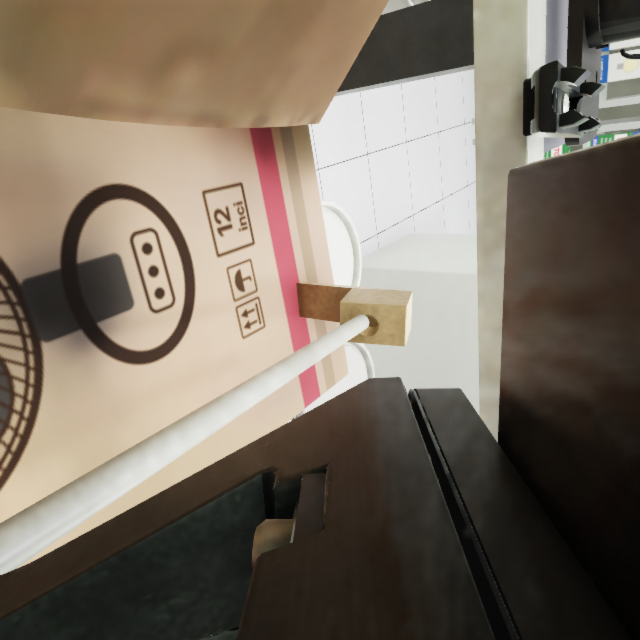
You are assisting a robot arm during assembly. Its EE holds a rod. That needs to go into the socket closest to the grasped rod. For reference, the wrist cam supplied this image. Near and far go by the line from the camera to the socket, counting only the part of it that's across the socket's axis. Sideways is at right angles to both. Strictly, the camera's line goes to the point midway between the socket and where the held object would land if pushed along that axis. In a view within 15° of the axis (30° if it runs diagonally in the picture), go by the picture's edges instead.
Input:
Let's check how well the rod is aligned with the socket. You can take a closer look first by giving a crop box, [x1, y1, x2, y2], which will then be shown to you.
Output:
[310, 270, 410, 370]
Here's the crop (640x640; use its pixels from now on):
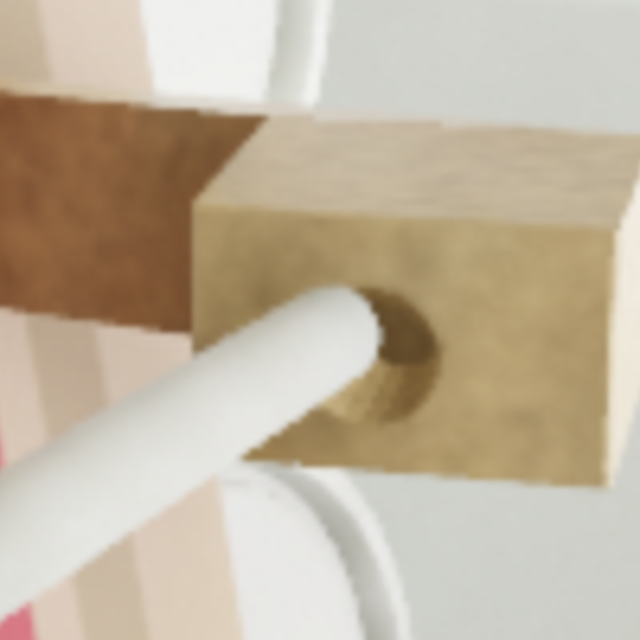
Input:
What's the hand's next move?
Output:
Tilt the rod's rear end 9° to the right, pivoting on its leading end. Move the rod 3.2 mm to the right. Then push it straight in.
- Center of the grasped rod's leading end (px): (332, 333)
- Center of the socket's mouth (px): (368, 357)
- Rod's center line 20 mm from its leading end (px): (241, 391)
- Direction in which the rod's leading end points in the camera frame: [0.39, -0.19, 0.90]
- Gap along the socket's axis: 2.5 mm
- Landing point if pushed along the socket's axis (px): (338, 323)
